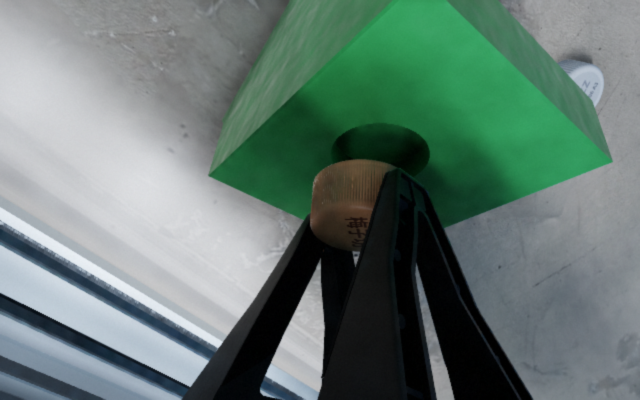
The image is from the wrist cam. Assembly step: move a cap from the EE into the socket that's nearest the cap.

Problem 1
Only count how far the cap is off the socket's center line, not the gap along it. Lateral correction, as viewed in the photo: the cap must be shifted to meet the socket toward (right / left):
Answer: Right
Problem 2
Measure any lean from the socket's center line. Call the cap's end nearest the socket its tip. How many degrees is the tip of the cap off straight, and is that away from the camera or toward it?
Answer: 2°, toward the camera
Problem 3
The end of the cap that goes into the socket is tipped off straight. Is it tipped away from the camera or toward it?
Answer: toward
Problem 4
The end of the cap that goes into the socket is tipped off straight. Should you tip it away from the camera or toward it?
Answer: away
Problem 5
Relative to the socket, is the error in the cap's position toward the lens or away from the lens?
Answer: Toward the lens
